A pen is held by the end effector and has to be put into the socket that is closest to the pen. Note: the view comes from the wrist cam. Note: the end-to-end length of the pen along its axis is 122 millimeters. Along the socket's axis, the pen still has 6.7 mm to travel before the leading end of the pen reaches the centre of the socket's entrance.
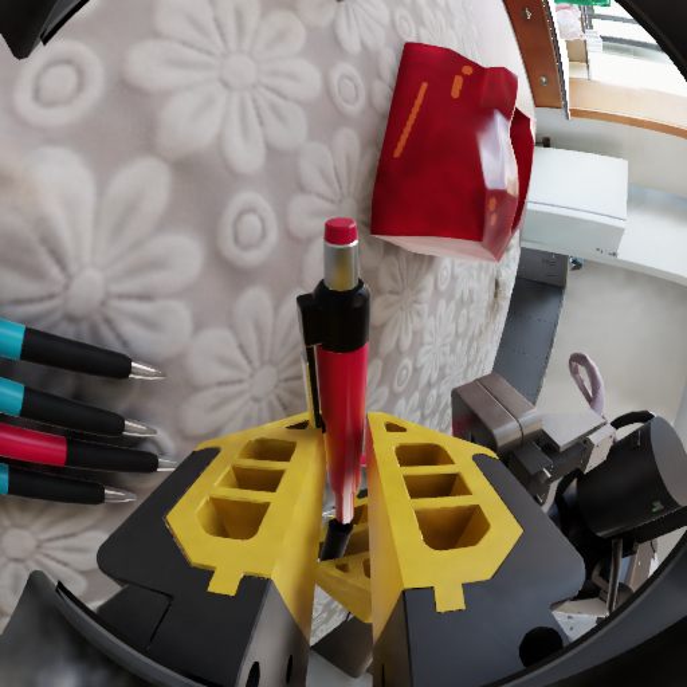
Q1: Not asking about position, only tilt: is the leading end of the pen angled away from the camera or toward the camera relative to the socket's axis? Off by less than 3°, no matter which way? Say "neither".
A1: away

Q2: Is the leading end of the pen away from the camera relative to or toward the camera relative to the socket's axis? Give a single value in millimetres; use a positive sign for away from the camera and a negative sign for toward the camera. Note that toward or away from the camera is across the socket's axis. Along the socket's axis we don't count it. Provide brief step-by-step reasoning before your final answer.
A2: Leading end at [344, 515], socket at [341, 525]
Gap along the axis ≈ 6.7 mm
Pushed straight in, it lands at [341, 524]
Its miss has a component of 1.3 px away from the camera
Scale that way ≈ 1.72 px/mm
Offset = 1.3 / 1.72 = 0.8 mm
Answer: 0.8

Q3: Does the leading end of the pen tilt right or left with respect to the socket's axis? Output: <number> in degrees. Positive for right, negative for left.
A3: 6
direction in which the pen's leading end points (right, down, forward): [0.01, 0.75, 0.66]
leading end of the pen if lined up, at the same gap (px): [343, 516]
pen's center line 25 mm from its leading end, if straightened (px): [356, 475]
